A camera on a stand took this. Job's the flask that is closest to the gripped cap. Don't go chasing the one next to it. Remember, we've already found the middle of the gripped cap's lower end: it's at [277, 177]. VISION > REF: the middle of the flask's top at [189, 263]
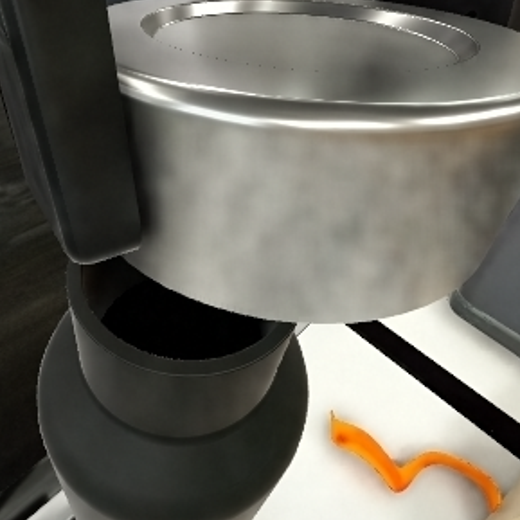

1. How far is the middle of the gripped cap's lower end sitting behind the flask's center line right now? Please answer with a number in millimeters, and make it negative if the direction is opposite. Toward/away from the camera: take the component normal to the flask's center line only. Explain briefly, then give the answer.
Lower end at [277, 177], flask at [189, 263]
Gap along the axis ≈ 27.2 mm
Pushed straight on, it lands at [248, 287]
Its miss has a component of 13.2 px toward the viewer
Scale that way ≈ 3.82 px/mm
Offset = 13.2 / 3.82 = 3.5 mm
Final answer: -3.5
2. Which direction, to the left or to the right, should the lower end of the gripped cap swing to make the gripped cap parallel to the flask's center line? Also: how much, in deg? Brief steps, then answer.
Lower end at [277, 177]
20 mm back along its center line: [297, 40]
If it were straight, that would be at [312, 45]
The difference has a component of 14.8 px to the left
At about 8.15 px/mm, that's 14.8 / 8.15 = 1.8 mm
Its back end leans asin(1.8 / 20) = 5° that way, so its lower end points to the right
Final answer: left, 5 degrees
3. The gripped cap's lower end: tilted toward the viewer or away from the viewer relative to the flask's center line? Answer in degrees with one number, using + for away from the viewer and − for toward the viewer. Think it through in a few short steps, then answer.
If it were straight, the gripped cap would be seen about 56° from end-on
It's seen about 60° from end-on
Its back end leans 60 - 56 = 4° away from the viewer, so its lower end points toward the viewer
Final answer: -4
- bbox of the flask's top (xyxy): [65, 189, 306, 377]
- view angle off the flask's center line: 42 degrees
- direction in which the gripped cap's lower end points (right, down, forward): [-0.03, 0.82, 0.58]
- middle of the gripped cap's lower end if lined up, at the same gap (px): [201, 151]
